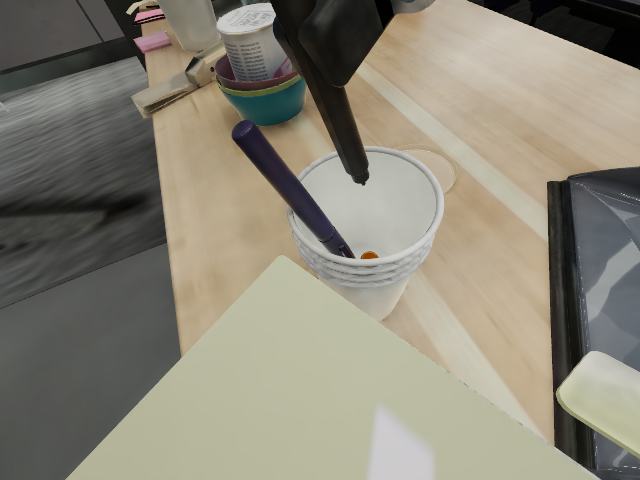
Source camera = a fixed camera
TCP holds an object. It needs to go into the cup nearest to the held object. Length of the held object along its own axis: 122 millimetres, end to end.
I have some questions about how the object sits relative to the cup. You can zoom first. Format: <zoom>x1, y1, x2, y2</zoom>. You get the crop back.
<zoom>180, 30, 490, 340</zoom>
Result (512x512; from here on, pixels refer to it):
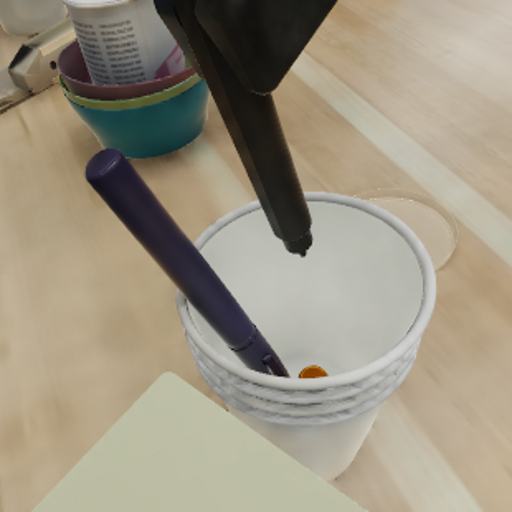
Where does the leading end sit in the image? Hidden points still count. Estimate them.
[303, 255]
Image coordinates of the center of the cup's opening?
[301, 275]
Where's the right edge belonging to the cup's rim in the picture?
[427, 272]
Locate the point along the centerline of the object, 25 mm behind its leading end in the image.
[283, 201]
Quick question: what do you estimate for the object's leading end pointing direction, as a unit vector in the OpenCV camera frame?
[0.34, 0.41, 0.85]
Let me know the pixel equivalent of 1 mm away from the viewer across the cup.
2.4
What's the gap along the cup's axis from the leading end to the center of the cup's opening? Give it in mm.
5 mm
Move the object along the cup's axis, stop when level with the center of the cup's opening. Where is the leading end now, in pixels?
[303, 266]
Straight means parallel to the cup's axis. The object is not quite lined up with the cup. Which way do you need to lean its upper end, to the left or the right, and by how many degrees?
To the right, 12°
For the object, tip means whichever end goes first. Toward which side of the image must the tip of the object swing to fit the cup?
Left
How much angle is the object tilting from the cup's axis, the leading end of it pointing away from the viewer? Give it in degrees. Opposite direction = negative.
10
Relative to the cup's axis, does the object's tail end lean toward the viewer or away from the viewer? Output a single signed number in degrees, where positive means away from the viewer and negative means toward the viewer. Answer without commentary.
-10
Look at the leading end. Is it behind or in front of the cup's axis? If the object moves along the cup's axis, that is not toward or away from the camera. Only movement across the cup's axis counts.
behind
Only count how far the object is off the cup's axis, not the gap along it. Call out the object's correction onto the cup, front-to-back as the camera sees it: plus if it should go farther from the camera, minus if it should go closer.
-4 mm
